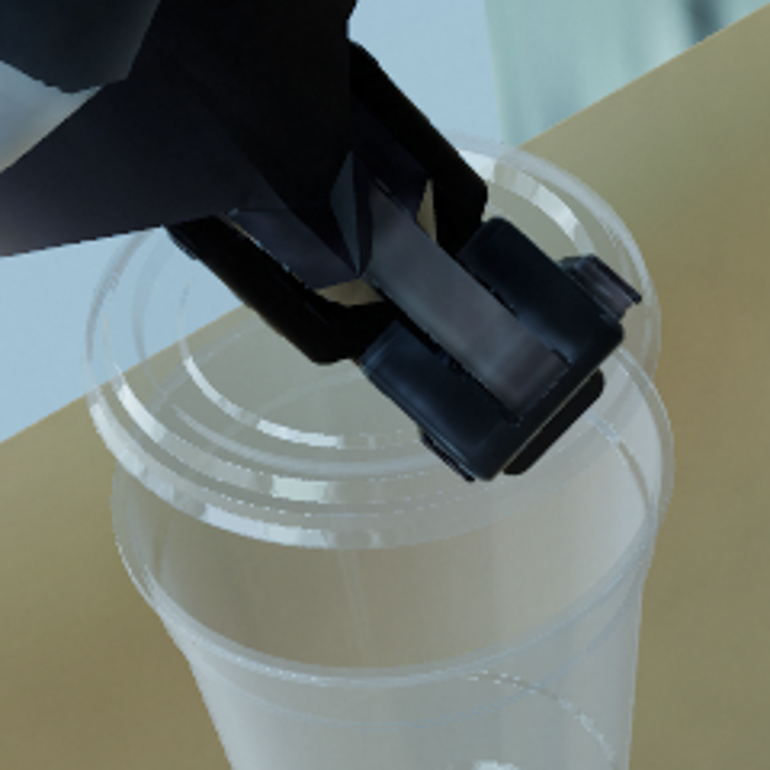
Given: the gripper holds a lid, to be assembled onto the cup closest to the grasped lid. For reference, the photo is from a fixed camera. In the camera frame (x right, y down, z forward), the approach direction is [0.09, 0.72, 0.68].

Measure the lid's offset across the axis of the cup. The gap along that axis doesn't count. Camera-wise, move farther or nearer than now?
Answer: Nearer
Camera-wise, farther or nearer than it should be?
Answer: Farther
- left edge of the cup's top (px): [109, 512]
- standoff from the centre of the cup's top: 5.1 mm
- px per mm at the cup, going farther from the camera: 4.4
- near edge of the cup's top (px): [424, 677]
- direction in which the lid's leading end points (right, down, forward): [0.06, 0.72, 0.69]
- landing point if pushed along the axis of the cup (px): [374, 360]
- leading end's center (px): [371, 337]
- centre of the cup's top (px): [391, 467]
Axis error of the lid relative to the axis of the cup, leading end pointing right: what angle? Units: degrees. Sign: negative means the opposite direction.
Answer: -2
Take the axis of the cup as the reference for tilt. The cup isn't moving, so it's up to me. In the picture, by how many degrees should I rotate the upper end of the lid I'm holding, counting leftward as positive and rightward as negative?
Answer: 2°
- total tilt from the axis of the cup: 2°
